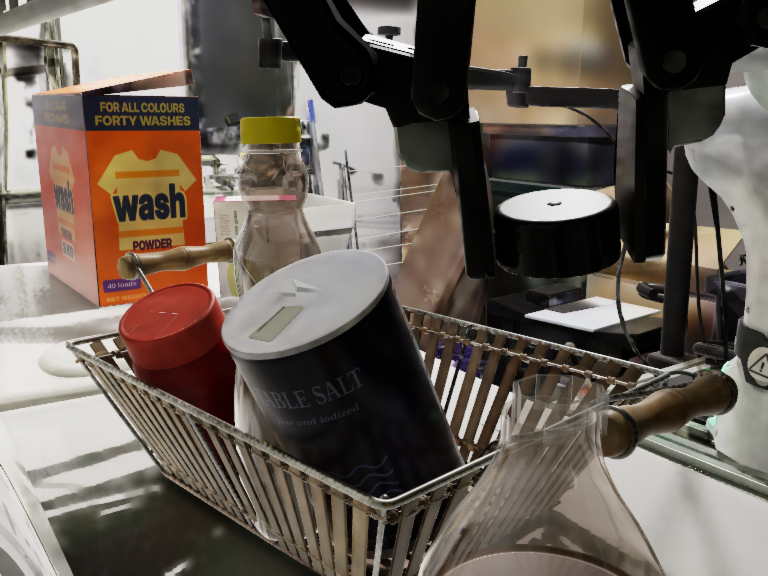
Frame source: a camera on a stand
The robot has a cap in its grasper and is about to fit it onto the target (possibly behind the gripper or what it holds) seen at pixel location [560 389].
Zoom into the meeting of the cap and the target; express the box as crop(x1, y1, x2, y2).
crop(400, 90, 760, 450)
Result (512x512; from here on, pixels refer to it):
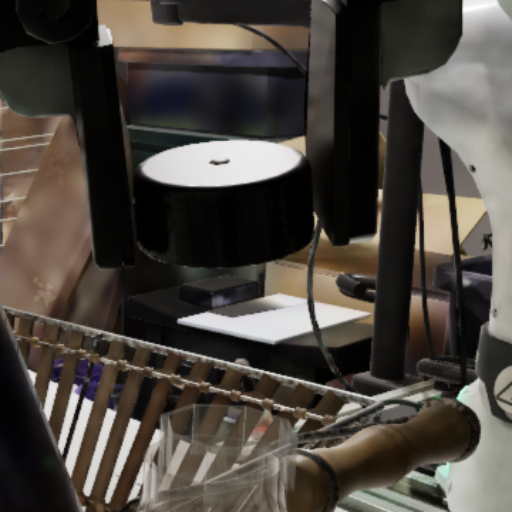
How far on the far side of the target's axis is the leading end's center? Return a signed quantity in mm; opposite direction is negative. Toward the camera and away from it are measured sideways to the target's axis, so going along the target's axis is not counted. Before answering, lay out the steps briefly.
Leading end at [224, 236], target at [227, 425]
Gap along the axis ≈ 34.9 mm
Pushed straight on, it lands at [214, 429]
Its miss has a component of 4.6 px nearer to the camera
Scale that way ≈ 1.89 px/mm
Offset = 4.6 / 1.89 = 2.4 mm
So: -2.4
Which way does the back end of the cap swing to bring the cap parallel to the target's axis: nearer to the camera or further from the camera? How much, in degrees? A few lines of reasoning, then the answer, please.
If it were straight, the cap would be seen about 80° from end-on
It's seen about 70° from end-on
Its back end leans 80 - 70 = 10° nearer to the camera, so its leading end points further from the camera
So: 10° further
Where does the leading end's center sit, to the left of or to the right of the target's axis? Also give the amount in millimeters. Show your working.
Leading end at [224, 236], target at [227, 425]
Gap along the axis ≈ 34.9 mm
Pushed straight on, it lands at [214, 429]
Its miss has a component of 13.4 px to the left
Scale that way ≈ 5.73 px/mm
Offset = 13.4 / 5.73 = 2.3 mm
So: 2.3 mm left
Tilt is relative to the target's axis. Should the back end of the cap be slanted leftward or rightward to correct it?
It should be slanted rightward.
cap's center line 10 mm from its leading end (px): [222, 180]
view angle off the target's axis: 70°
